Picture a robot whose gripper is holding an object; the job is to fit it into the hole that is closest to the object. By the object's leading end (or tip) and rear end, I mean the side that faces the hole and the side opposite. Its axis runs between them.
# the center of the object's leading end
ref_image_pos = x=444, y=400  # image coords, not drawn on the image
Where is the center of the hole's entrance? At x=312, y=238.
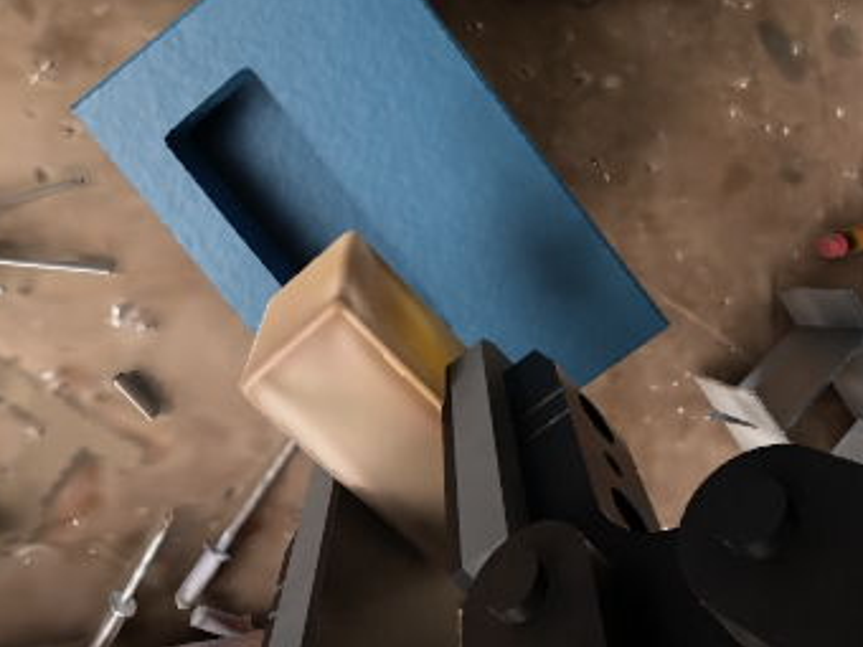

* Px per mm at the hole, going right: 5.5
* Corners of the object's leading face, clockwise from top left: x=262, y=298, x=353, y=224, x=607, y=490, x=520, y=547
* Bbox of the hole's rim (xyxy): [158, 63, 463, 403]
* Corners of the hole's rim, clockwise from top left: x=158, y=136, x=248, y=63, x=463, y=338, x=373, y=403
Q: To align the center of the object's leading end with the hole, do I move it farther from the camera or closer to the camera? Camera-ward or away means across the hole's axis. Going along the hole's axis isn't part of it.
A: Closer
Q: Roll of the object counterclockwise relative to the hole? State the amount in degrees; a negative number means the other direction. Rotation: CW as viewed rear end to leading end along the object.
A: 2
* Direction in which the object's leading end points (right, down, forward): [-0.02, -0.34, 0.94]
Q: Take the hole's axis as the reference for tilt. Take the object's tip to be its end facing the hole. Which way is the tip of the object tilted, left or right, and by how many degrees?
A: Left, 7 degrees
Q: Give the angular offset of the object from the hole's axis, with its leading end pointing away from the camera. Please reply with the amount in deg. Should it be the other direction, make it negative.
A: -10
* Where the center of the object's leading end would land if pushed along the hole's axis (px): x=446, y=337
